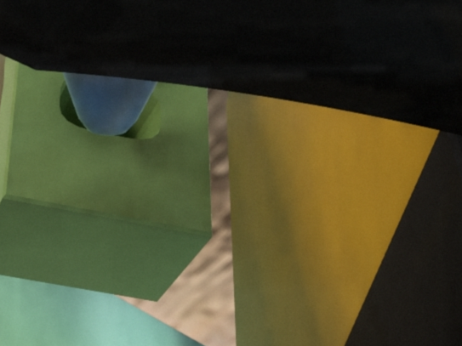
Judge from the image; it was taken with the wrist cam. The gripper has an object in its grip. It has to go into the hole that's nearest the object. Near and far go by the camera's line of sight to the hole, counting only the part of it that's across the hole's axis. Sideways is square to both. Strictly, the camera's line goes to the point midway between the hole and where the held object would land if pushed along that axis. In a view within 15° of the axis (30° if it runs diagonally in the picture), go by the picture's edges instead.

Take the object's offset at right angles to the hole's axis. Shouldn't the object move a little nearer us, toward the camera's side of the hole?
No
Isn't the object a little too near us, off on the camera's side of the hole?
Yes
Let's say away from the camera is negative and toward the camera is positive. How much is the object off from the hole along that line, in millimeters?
+6.4 mm
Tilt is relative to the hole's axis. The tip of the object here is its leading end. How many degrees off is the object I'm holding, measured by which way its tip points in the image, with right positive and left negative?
15°
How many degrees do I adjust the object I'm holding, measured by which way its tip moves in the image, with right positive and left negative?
-15°
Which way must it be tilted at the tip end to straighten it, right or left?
left
